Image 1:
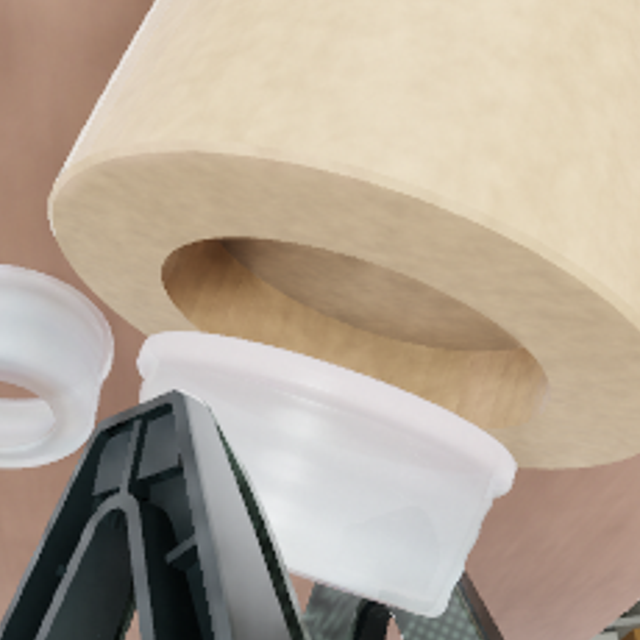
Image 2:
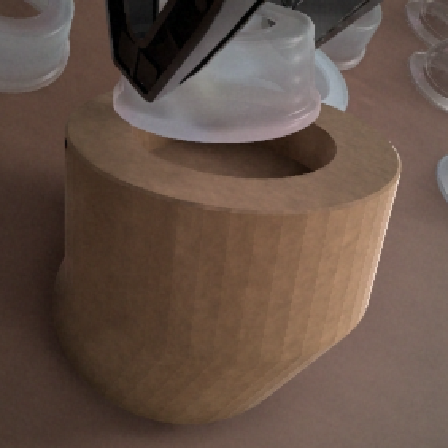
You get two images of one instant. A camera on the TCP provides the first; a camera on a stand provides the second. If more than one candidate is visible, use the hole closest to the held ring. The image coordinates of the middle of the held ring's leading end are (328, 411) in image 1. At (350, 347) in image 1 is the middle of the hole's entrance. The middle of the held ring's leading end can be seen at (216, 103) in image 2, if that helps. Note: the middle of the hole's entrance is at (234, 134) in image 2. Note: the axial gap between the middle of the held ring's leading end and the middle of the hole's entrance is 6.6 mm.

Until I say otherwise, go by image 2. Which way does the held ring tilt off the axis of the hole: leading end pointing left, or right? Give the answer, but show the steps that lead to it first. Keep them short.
Leading end at (216, 103)
10 mm back along its center line: (218, 57)
If it were straight, that would be at (221, 57)
The difference has a component of 3.4 px left
At about 4.78 px/mm, that's 3.4 / 4.78 = 0.7 mm
Its back end leans asin(0.7 / 10) = 4° that way, so its leading end points right
Answer: right
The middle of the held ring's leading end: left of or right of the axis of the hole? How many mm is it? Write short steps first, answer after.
Leading end at (216, 103), hole at (234, 134)
Gap along the axis ≈ 6.6 mm
Pushed straight in, it lands at (213, 132)
Its miss has a component of 20.9 px left
Scale that way ≈ 4.53 px/mm
Offset = 20.9 / 4.53 = 4.6 mm
Answer: left, 4.6 mm
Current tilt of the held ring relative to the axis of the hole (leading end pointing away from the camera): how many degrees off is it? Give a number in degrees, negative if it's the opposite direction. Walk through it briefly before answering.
If it were straight, the held ring would be seen about 71° from end-on
It's seen about 70° from end-on
Its back end leans 71 - 70 = 1° toward the camera, so its leading end points away from the camera
Answer: 1
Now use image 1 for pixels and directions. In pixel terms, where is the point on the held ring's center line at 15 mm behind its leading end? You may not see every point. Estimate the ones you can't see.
(284, 536)
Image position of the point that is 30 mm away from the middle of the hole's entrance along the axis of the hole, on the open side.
(256, 604)
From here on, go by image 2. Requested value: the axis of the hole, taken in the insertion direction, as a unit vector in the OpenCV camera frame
[-0.10, 0.86, 0.51]
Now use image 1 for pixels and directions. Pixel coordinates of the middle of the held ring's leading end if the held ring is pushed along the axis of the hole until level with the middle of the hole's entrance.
(346, 360)
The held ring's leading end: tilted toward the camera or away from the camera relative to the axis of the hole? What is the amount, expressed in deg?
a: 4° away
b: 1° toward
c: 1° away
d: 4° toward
d
